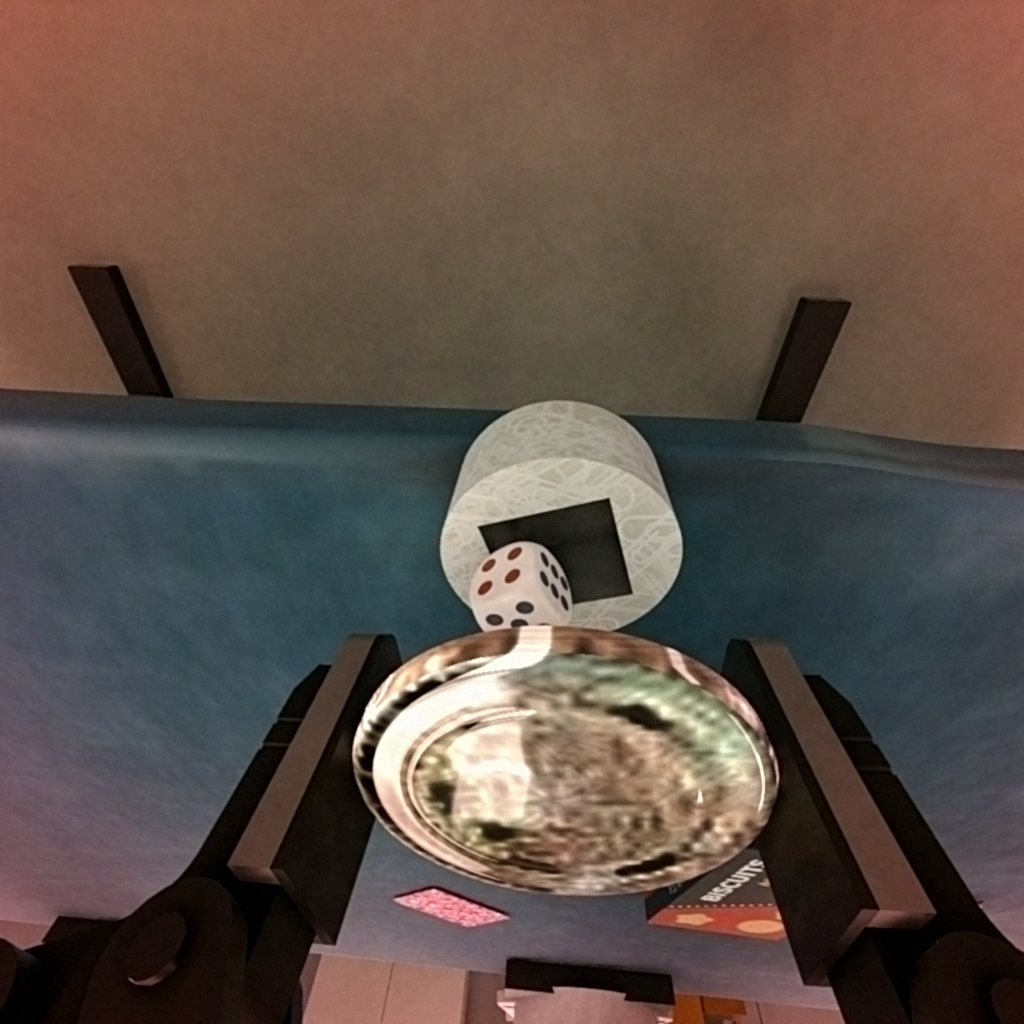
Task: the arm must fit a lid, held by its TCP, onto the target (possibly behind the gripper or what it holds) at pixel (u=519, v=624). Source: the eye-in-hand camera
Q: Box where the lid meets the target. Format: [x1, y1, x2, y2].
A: [230, 410, 810, 990]
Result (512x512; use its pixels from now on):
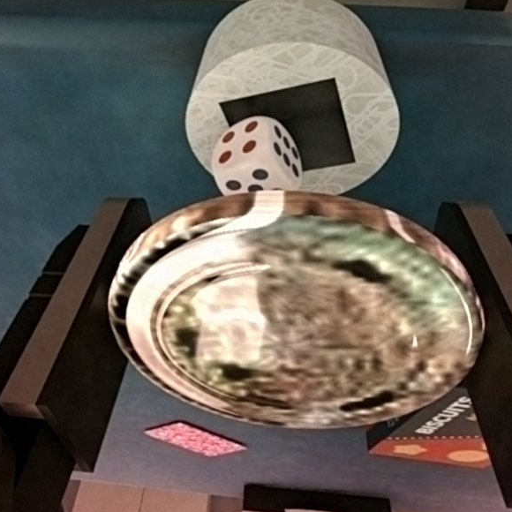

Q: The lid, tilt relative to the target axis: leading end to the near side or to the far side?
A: Far side

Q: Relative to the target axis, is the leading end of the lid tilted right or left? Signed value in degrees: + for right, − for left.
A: 1

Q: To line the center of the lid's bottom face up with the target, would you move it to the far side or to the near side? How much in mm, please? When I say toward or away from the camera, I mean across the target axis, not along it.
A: Far side, 5 mm

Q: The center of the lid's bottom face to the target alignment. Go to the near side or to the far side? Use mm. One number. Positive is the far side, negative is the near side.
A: 5
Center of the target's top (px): [255, 189]
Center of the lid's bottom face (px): [288, 321]
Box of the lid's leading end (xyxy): [114, 190, 476, 407]
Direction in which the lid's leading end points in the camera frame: [0.08, -0.50, 0.86]
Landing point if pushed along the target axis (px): [287, 176]
